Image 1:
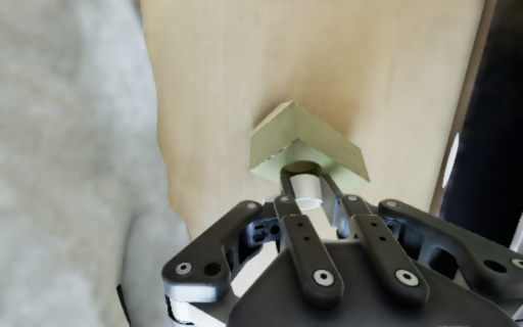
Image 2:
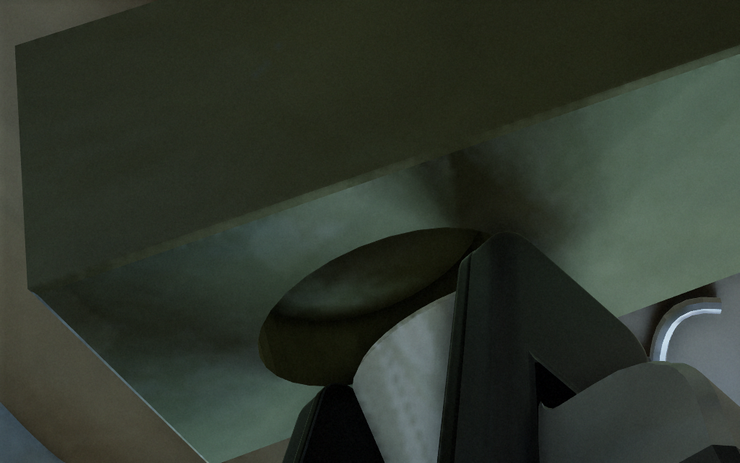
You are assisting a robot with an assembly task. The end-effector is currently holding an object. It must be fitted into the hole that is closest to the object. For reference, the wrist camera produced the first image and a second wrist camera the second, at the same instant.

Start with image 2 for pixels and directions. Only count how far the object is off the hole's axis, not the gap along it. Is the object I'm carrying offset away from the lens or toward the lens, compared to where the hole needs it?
It's offset away from the lens.

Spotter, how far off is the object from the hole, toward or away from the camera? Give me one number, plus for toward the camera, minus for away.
-5 mm

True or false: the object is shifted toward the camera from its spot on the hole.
False

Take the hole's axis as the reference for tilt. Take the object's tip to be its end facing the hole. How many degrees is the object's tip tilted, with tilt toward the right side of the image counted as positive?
-4°

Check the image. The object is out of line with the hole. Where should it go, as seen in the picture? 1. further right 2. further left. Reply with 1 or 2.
2

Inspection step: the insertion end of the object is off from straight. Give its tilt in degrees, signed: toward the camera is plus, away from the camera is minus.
4°
